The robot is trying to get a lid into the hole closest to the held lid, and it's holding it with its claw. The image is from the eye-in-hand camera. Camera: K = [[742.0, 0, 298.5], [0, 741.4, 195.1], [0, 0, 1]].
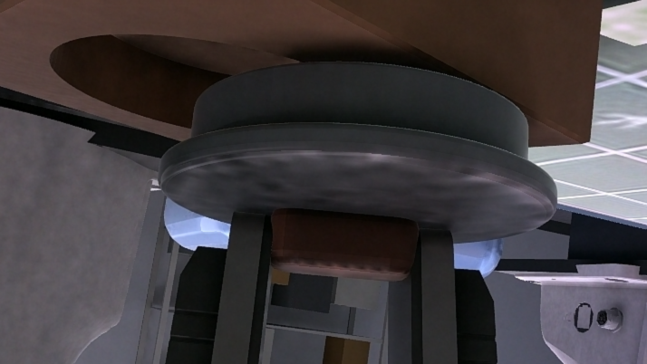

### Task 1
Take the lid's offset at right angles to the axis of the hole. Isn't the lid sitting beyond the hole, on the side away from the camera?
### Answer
No
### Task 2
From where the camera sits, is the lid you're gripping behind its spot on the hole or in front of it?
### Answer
In front
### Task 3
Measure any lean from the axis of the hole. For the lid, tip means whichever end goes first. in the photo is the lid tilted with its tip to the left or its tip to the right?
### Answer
left
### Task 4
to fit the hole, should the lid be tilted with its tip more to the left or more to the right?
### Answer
right
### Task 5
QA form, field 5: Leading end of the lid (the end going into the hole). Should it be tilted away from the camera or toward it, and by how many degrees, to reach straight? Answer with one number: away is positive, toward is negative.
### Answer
-5°
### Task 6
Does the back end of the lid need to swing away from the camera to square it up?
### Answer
Yes
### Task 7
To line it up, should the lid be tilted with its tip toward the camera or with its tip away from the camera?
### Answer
Tilt it 5° with its tip toward the camera.
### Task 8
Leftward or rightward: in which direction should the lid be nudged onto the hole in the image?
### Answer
Leftward
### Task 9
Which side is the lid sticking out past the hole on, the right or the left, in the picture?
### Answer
right
